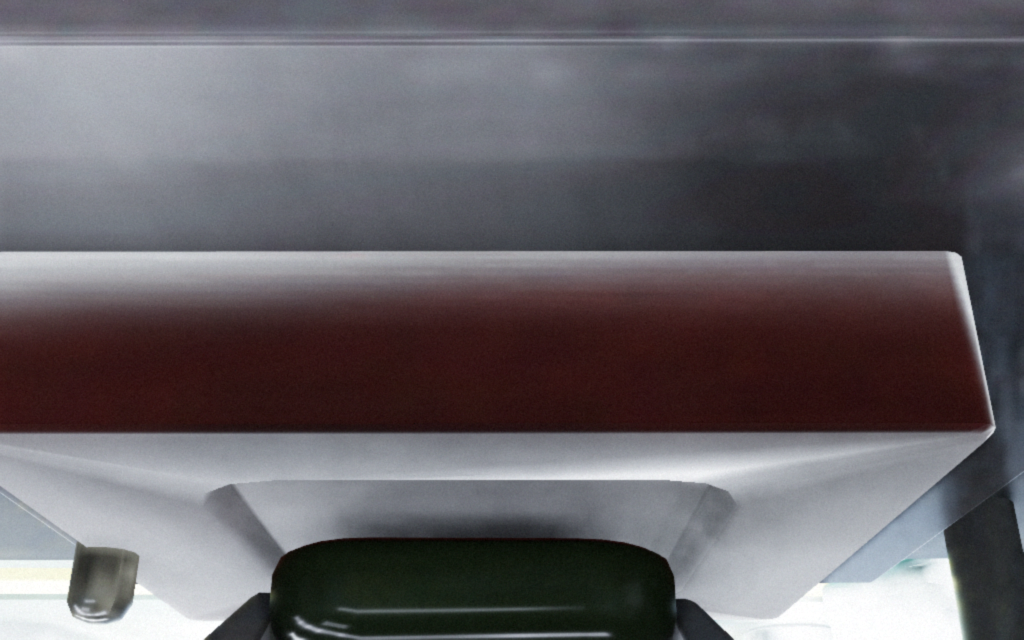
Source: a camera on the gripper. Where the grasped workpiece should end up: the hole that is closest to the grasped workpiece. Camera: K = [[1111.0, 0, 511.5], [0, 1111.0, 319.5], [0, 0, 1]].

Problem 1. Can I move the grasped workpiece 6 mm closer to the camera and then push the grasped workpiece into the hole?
Yes. It's already straight, so go ahead.
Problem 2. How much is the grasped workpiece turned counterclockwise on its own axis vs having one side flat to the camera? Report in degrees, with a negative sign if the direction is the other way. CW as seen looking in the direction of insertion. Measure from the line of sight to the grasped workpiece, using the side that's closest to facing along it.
1.6
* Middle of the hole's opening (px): (475, 554)
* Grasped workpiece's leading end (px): (477, 582)
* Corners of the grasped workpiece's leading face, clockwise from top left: (260, 532), (682, 534), (633, 618), (331, 617)
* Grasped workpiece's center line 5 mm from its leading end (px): (477, 629)
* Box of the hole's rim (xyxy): [179, 479, 754, 603]
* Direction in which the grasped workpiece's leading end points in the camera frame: [0.00, -0.91, 0.42]
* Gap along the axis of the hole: 2 mm
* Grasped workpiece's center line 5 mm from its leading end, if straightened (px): (477, 629)
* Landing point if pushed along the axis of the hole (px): (477, 567)
